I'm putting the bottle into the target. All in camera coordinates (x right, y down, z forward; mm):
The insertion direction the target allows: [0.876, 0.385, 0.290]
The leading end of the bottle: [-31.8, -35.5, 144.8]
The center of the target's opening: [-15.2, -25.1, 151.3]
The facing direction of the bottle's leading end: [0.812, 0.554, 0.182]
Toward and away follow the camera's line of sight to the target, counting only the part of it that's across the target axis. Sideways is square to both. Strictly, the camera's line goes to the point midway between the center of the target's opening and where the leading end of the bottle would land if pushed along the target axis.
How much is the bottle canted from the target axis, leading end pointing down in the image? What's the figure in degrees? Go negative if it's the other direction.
+10
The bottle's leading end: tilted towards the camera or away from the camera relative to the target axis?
towards
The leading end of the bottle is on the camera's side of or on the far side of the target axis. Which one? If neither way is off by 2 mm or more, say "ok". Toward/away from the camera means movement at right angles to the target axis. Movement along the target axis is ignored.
ok
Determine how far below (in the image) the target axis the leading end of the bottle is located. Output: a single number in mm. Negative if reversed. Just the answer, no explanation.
-3
